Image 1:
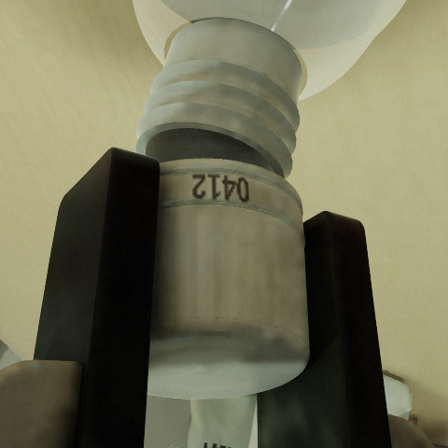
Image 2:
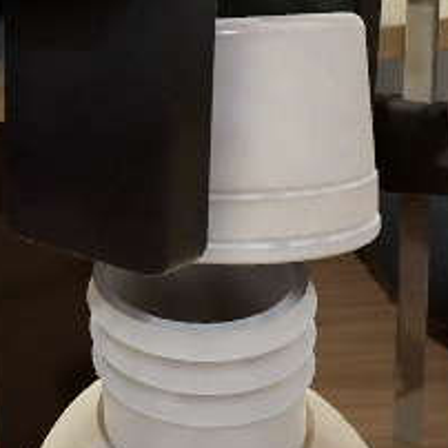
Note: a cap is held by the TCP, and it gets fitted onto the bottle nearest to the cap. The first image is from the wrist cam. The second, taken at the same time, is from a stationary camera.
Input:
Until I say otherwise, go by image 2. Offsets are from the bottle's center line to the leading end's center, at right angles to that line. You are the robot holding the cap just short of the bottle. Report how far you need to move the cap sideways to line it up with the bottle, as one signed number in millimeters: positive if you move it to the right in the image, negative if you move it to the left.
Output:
-3 mm
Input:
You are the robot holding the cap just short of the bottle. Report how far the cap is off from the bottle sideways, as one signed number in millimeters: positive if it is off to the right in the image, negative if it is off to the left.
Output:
+3 mm
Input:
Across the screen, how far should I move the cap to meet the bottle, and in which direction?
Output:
3 mm to the left
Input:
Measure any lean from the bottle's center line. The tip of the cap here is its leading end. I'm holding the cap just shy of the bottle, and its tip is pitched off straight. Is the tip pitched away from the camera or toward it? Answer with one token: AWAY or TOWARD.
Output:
TOWARD
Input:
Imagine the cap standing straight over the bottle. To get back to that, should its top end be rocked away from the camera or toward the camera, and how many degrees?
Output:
Toward the camera, 14.1 degrees.
